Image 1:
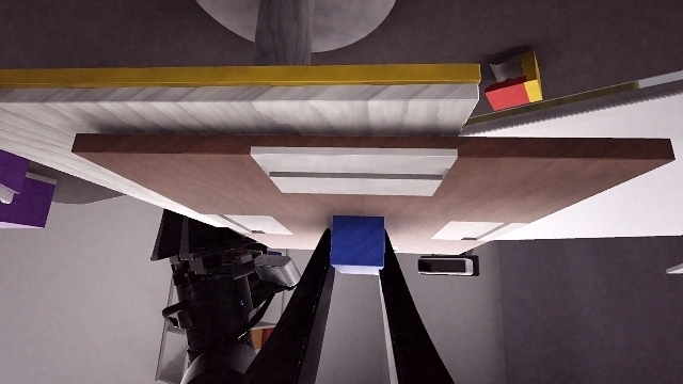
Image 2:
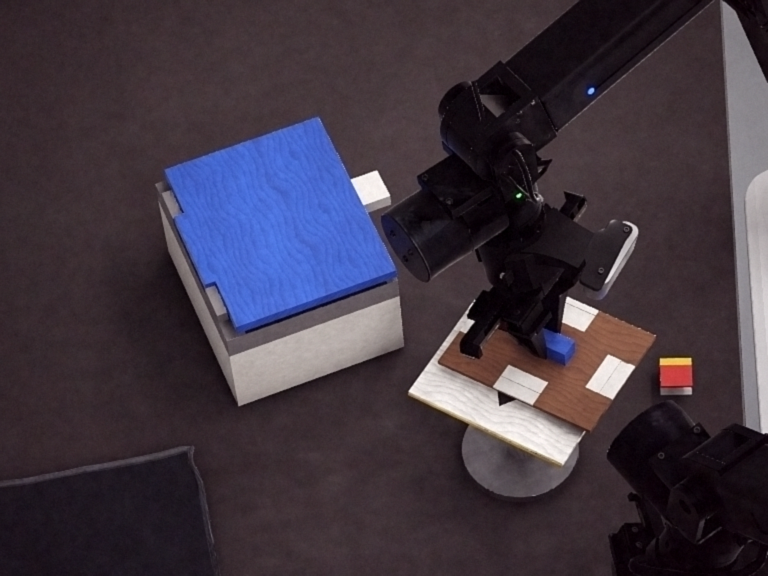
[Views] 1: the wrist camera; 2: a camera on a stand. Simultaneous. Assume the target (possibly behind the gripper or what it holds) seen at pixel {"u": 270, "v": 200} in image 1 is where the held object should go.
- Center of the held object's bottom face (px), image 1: x=360, y=218
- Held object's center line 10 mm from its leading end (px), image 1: x=359, y=245
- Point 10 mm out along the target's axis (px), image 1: x=268, y=227
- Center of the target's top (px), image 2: x=518, y=379
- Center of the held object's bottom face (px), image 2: x=546, y=351
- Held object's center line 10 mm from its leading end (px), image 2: x=546, y=343
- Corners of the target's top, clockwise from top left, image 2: x=475, y=297, x=628, y=366, x=562, y=464, x=407, y=391
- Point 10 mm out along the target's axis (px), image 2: x=517, y=371
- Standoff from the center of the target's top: 4.2 mm
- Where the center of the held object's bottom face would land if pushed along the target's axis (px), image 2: x=546, y=354
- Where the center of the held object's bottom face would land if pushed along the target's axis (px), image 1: x=360, y=207
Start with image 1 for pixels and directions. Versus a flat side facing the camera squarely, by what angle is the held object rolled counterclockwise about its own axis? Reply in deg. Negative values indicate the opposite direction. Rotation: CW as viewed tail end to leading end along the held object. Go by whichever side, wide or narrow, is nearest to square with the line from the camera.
2
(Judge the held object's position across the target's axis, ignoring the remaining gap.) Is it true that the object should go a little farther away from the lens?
No
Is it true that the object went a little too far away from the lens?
Yes
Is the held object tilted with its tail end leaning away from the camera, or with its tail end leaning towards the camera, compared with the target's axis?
Towards
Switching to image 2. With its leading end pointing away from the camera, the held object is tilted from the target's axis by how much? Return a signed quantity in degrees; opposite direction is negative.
-1
